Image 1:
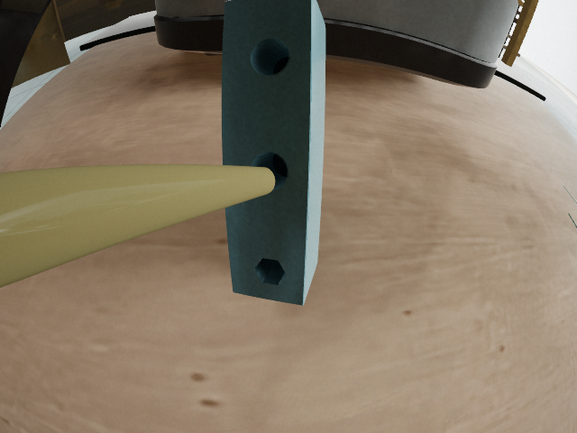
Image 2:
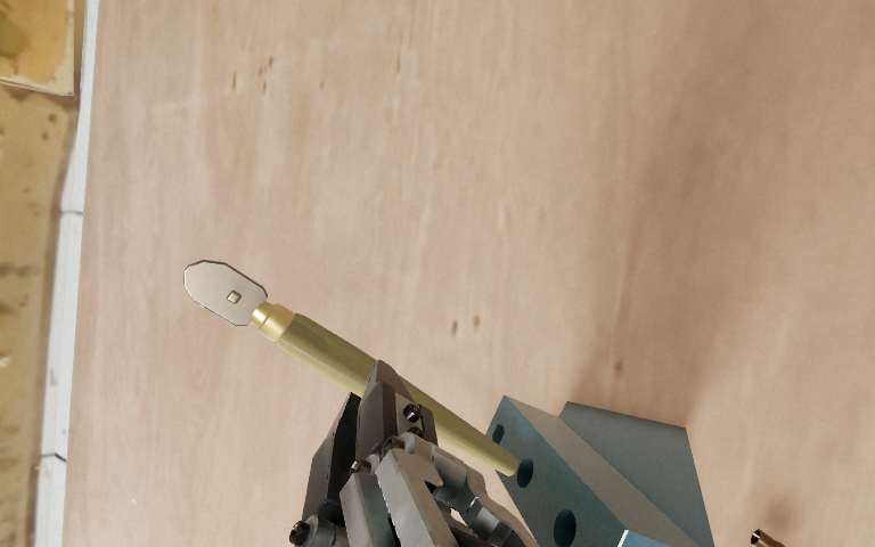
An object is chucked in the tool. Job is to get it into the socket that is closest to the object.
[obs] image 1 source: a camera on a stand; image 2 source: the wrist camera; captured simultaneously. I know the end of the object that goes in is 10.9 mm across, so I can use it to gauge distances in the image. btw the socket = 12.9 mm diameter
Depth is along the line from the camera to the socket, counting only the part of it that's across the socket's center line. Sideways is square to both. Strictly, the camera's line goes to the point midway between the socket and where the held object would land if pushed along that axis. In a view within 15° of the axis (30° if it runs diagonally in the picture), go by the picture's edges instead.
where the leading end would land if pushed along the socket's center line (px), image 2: (523, 470)

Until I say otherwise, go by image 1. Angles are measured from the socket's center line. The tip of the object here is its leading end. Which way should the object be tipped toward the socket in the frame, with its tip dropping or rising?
rising
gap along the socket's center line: 6 mm
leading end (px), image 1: (263, 180)
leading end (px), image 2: (511, 466)
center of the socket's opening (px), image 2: (525, 472)
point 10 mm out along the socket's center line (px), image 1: (257, 177)
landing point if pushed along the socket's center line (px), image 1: (269, 177)
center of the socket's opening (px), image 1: (268, 171)

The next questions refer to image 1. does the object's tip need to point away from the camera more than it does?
yes

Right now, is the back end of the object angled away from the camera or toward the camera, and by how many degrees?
Away from the camera, 6 degrees
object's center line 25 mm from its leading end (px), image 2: (469, 440)

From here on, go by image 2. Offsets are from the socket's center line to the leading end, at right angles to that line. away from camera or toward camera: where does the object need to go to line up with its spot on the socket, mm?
toward camera, 2 mm
